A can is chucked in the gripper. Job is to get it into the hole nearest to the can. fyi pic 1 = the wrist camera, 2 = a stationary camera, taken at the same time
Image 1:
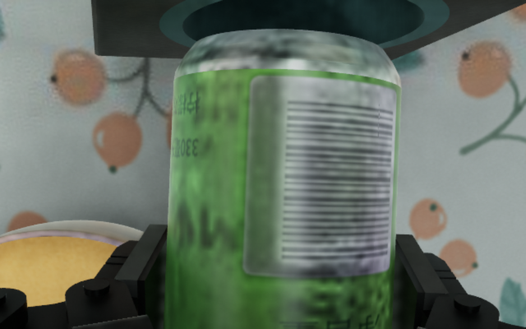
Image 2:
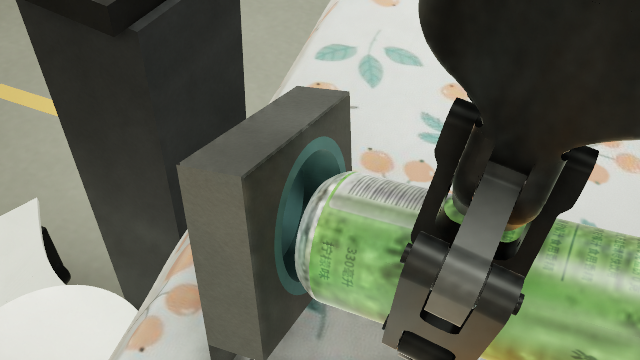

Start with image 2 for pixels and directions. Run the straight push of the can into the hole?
Not yet. Tilt the can's rear end 3 deg toward the top of the picture, pivoting on its leading end. Move the can 5.9 mm toward the top of the picture and 2.1 mm toward the viewer. Then push it straight in.
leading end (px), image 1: x=288, y=52
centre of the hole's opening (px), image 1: x=301, y=28
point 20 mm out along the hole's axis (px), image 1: x=303, y=109
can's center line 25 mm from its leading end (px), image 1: x=284, y=149
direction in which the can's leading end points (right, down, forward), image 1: [0.04, -1.00, 0.01]
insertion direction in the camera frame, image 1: [-0.02, -1.00, 0.03]
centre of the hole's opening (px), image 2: x=314, y=215
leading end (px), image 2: x=323, y=231
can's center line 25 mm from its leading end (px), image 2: x=376, y=247
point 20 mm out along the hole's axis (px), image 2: x=357, y=224
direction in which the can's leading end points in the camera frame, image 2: [-0.87, -0.21, 0.43]
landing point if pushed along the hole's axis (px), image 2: x=313, y=229
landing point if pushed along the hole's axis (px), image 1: x=287, y=34
